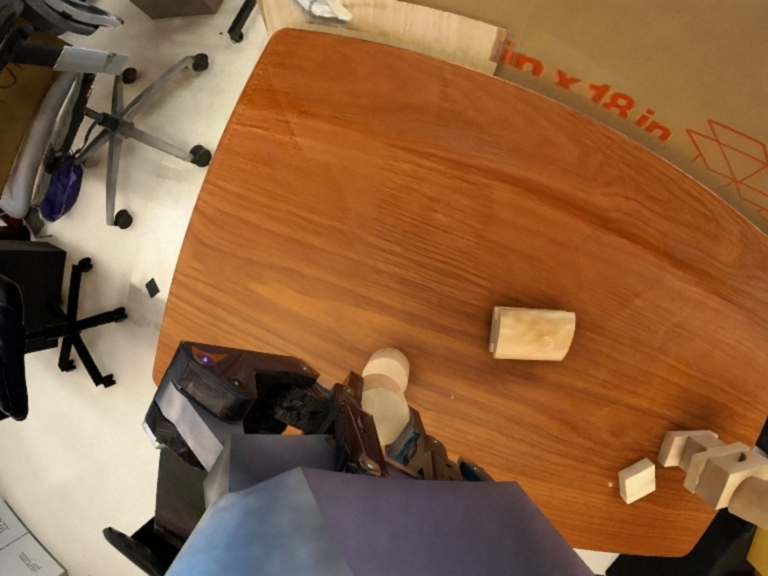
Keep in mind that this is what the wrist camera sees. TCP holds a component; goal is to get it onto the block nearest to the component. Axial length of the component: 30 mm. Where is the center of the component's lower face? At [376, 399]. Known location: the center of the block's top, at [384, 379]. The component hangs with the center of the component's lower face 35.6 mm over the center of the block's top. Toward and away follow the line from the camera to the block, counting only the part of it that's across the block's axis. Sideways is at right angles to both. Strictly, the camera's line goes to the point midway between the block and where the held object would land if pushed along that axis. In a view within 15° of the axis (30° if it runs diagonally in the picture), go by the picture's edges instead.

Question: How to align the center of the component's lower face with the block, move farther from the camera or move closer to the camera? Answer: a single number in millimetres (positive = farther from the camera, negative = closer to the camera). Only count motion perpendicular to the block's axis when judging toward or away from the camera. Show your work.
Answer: Leading end at [376, 399], block at [384, 379]
Gap along the axis ≈ 35.6 mm
Pushed straight on, it lands at [383, 379]
Its miss has a component of 0.3 px farther from the camera
Scale that way ≈ 1.52 px/mm
Offset = 0.3 / 1.52 = 0.2 mm
So: -0.2
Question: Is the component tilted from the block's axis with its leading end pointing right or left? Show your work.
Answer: Leading end at [376, 399]
30 mm back along its center line: [377, 418]
If it were straight, that would be at [367, 421]
The difference has a component of 8.7 px right
At about 2.24 px/mm, that's 8.7 / 2.24 = 3.9 mm
Its rear end leans asin(3.9 / 30) = 7° that way, so its leading end points left
So: Left
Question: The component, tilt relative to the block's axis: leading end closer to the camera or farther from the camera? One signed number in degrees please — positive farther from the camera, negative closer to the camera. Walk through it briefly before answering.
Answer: Leading end at [376, 399]
30 mm back along its center line: [377, 418]
If it were straight, that would be at [367, 421]
The difference has a component of 6.2 px closer to the camera
At about 2.0 px/mm, that's 6.2 / 2.0 = 3.1 mm
Its rear end leans asin(3.1 / 30) = 6° that way, so its leading end points farther from the camera
So: 6
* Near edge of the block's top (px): [392, 359]
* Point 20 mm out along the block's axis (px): [380, 390]
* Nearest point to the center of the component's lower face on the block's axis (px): [376, 399]
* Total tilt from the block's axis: 9 degrees
